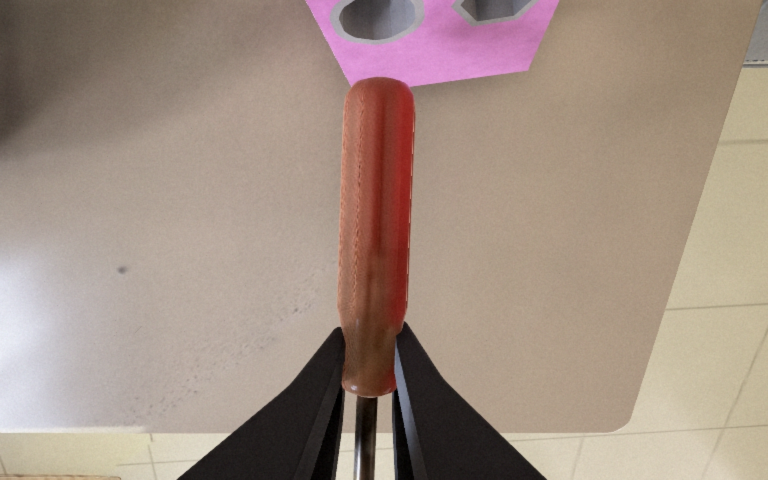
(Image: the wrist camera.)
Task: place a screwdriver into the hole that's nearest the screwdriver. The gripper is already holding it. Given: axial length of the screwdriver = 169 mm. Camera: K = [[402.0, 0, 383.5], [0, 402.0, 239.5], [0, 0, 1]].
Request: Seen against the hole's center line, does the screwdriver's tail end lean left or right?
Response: left
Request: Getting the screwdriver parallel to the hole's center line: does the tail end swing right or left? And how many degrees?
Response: right, 7°
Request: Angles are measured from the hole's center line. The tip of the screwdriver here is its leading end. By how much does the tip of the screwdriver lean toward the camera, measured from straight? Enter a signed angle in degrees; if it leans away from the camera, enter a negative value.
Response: 5°
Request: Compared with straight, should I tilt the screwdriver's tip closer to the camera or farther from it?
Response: Farther from the camera.
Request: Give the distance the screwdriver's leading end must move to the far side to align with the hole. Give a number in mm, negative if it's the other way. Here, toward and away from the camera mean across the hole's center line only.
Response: 0.2
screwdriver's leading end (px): (381, 80)
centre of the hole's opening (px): (377, 18)
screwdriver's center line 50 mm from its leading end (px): (373, 280)
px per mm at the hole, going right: 4.0
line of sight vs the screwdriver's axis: 71°
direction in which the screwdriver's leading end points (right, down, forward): [0.04, -1.00, -0.04]
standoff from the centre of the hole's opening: 16.0 mm
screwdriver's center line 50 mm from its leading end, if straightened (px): (397, 281)
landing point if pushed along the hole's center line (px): (376, 18)
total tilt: 9°
